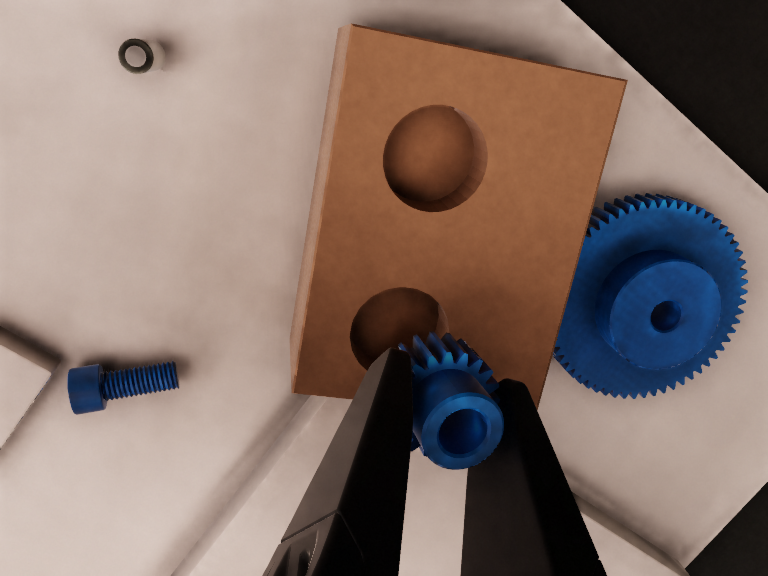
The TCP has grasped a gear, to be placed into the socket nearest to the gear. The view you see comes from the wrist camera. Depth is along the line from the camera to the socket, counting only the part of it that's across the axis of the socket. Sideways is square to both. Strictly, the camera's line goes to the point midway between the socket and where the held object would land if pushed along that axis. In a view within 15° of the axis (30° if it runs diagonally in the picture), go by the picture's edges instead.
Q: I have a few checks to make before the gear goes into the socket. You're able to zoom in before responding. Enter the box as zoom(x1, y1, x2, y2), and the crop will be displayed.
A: zoom(290, 230, 550, 490)
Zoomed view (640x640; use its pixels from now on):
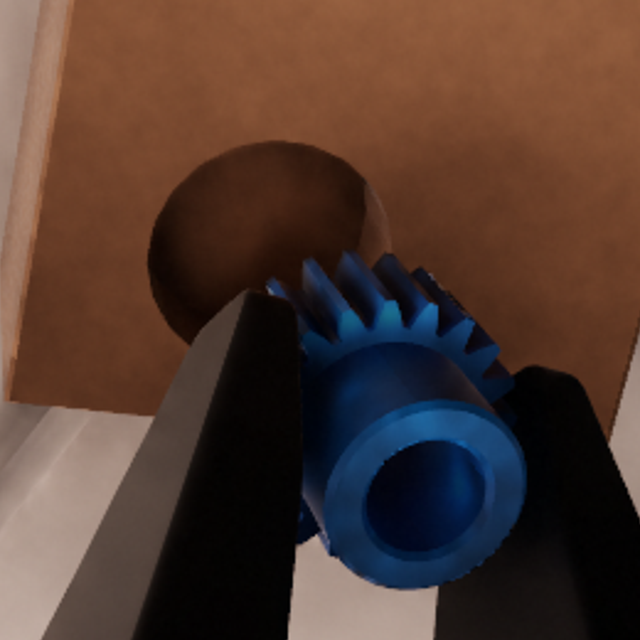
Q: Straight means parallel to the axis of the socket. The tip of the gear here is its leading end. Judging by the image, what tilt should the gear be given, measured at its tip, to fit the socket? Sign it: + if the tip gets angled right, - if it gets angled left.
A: 5°
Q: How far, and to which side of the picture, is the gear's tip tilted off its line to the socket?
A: 5° to the left
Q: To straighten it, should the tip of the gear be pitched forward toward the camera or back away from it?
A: The tip should be pitched back away from the camera.
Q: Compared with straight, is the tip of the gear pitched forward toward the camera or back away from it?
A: The tip is pitched forward toward the camera.
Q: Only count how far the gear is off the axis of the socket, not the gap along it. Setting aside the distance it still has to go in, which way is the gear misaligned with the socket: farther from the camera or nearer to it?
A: Nearer
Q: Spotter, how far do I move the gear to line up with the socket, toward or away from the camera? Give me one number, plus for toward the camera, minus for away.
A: -2 mm
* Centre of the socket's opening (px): (270, 257)
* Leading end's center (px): (342, 374)
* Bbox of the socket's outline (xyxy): [147, 140, 391, 370]
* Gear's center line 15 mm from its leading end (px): (402, 462)
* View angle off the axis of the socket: 24 degrees
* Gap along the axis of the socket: 32 mm
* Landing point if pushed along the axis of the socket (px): (278, 233)
